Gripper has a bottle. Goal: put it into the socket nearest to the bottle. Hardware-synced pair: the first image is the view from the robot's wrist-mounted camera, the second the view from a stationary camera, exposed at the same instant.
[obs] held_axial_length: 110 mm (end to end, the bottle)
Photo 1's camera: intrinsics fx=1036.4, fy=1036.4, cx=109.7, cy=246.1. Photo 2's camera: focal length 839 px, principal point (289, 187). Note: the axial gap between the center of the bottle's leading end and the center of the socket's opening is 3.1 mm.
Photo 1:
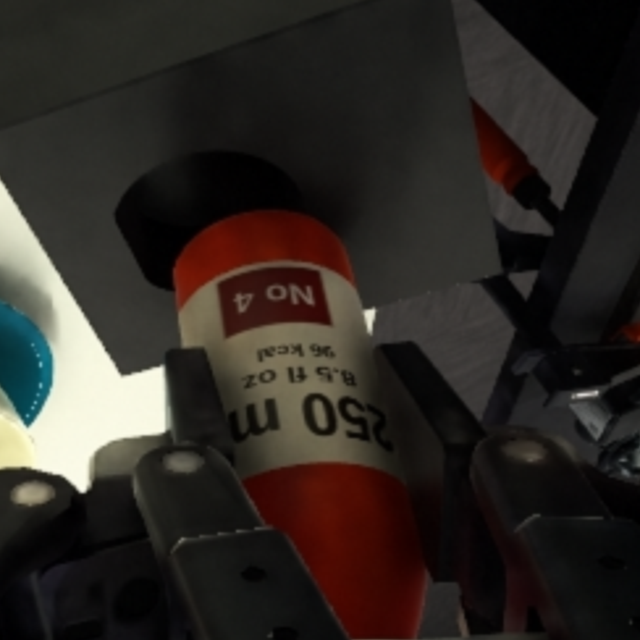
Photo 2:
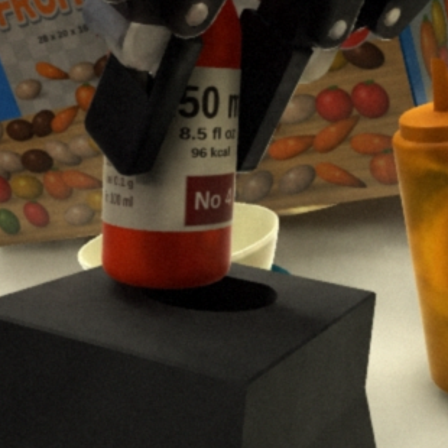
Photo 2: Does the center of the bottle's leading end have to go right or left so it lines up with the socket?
Right
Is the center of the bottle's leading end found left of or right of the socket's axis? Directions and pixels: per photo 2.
Left
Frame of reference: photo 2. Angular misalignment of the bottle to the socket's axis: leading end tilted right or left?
Right
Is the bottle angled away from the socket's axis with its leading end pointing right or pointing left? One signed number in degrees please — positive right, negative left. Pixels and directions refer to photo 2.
+3
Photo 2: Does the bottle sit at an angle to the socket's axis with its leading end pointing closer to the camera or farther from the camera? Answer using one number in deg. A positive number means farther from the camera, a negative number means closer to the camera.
-1
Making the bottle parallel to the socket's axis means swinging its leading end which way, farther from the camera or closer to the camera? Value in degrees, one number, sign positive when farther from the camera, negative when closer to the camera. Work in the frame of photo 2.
+1
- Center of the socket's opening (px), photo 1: (208, 227)
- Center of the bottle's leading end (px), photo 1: (256, 263)
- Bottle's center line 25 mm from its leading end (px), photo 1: (277, 370)
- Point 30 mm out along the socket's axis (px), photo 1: (226, 350)
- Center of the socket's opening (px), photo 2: (209, 290)
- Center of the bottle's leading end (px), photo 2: (166, 275)
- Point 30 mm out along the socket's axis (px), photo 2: (219, 175)
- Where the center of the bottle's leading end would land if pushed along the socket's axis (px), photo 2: (165, 287)
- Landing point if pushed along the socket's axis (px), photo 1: (254, 251)
